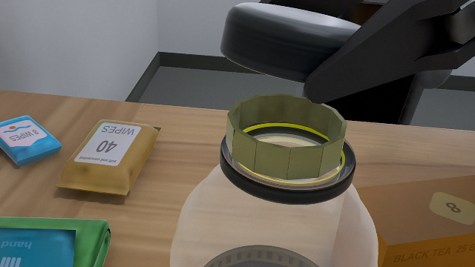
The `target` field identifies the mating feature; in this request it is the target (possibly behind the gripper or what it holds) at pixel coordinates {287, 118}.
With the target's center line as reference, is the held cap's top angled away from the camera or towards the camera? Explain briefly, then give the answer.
If it were straight, the held cap would be seen about 70° from end-on
It's seen about 79° from end-on
Its top leans 79 - 70 = 9° away from the camera, so its lower end points towards the camera
Answer: away
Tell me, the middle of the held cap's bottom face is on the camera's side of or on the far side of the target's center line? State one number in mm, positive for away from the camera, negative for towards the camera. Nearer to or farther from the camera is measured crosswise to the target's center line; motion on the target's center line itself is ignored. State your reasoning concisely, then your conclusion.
Lower end at (292, 63), target at (287, 118)
Gap along the axis ≈ 17.0 mm
Pushed straight on, it lands at (285, 118)
Its miss has a component of 0.2 px towards the camera
Scale that way ≈ 1.56 px/mm
Offset = 0.2 / 1.56 = 0.1 mm
Answer: -0.1
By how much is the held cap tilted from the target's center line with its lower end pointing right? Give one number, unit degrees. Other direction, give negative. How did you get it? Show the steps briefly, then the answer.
Lower end at (292, 63)
10 mm back along its center line: (301, 27)
If it were straight, that would be at (297, 28)
The difference has a component of 3.9 px right
At about 3.78 px/mm, that's 3.9 / 3.78 = 1.0 mm
Its top leans asin(1.0 / 10) = 6° that way, so its lower end points left
Answer: -6
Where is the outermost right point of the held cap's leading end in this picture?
(366, 79)
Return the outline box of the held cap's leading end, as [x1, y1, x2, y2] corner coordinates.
[219, 44, 366, 88]
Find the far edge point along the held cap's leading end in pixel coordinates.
(293, 50)
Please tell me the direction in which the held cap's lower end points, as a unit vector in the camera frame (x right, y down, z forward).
[-0.18, 0.91, 0.36]
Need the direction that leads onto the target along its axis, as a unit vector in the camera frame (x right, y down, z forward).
[-0.06, 0.87, 0.50]
